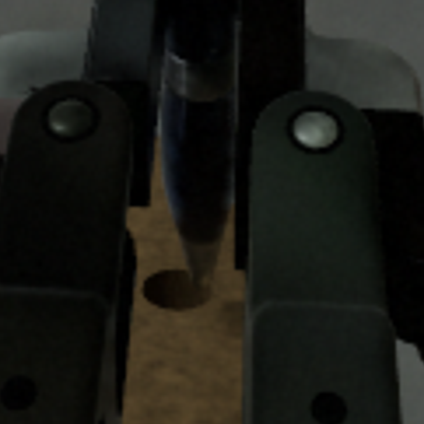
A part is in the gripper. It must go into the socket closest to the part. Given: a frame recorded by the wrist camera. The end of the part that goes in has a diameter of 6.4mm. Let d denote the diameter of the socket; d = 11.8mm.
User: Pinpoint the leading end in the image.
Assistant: x=201, y=283
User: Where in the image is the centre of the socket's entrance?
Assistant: x=177, y=289
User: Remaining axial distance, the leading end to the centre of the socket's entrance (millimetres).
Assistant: 6.1 mm
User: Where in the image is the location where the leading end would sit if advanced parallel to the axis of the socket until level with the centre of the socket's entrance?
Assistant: x=199, y=317
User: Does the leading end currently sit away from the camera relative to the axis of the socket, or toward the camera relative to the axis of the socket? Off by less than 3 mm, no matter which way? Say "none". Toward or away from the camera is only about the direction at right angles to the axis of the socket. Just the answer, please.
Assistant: toward
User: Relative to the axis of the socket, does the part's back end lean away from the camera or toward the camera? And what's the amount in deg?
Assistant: 25° toward
